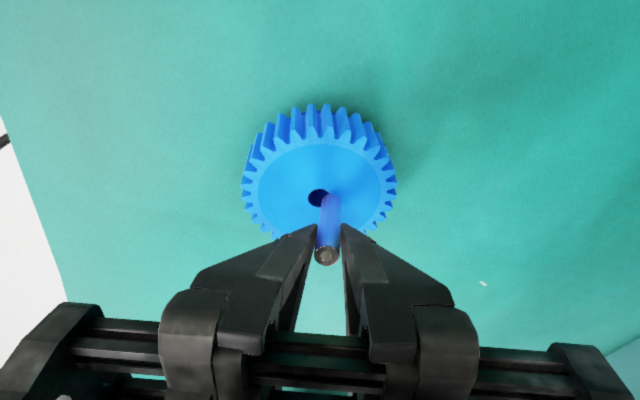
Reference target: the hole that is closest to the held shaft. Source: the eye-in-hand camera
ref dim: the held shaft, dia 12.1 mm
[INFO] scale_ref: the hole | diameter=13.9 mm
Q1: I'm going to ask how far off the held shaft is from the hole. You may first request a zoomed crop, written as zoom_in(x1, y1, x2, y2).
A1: zoom_in(280, 160, 380, 260)
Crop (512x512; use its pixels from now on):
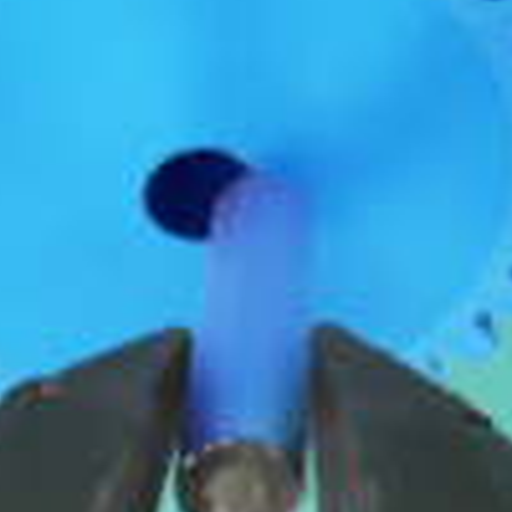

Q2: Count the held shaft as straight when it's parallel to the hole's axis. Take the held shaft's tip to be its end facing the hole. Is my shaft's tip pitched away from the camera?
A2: Yes.

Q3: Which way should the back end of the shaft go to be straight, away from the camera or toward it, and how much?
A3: Away from the camera, 12 degrees.

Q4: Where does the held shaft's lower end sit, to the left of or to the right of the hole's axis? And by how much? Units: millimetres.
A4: right, 7.2 mm

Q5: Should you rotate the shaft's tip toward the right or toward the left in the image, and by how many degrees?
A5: Toward the left, 6°

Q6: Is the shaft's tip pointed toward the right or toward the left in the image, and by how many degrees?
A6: Toward the right, 6°

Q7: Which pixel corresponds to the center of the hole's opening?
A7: (203, 196)

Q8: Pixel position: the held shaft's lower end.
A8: (263, 216)

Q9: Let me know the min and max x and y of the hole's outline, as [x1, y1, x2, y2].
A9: [146, 151, 260, 239]

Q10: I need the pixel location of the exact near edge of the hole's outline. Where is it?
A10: (199, 151)

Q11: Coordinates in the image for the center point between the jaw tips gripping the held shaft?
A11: (249, 373)

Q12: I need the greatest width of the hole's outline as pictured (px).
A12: 114 px

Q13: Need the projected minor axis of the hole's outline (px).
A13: 88 px

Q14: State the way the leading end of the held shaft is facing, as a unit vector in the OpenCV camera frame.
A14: [0.08, -0.47, 0.88]

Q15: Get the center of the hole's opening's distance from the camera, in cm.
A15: 19.7 cm

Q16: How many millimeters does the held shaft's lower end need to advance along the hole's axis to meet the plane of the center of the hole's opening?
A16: 4.1 mm

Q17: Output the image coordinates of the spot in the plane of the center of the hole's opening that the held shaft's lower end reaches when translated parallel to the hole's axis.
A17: (261, 194)

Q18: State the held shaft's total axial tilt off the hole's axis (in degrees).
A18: 13°
